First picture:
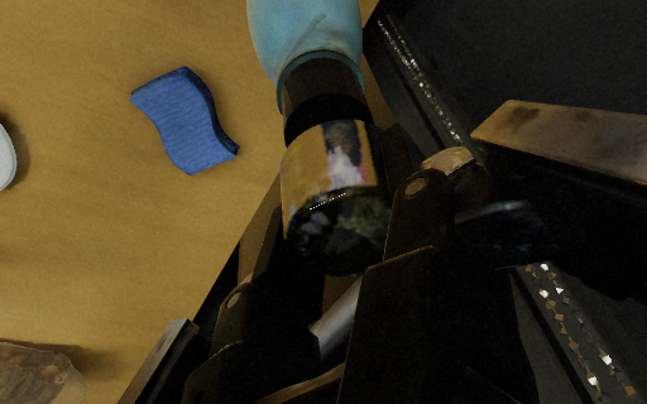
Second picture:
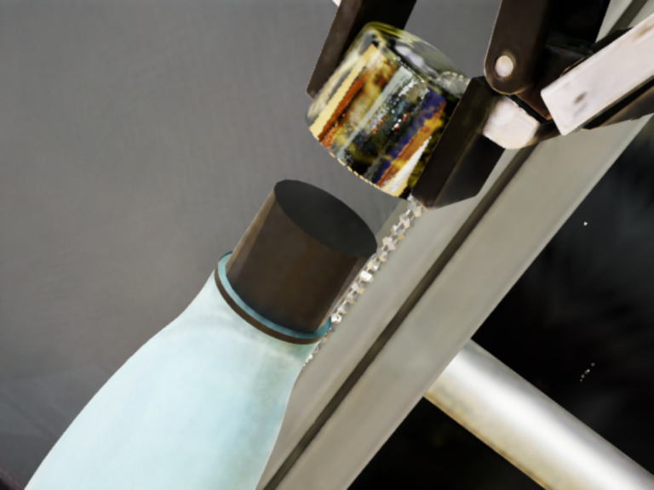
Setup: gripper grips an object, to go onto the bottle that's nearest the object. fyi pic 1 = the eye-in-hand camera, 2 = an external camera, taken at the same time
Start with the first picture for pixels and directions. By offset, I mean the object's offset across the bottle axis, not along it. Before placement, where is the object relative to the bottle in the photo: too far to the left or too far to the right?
It's too far to the right.

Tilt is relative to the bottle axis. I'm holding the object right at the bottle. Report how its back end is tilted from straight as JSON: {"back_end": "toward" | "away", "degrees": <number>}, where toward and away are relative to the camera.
{"back_end": "away", "degrees": 3}

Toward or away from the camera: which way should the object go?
Away from the camera

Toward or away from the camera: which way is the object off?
Toward the camera

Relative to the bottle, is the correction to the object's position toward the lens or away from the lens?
Away from the lens
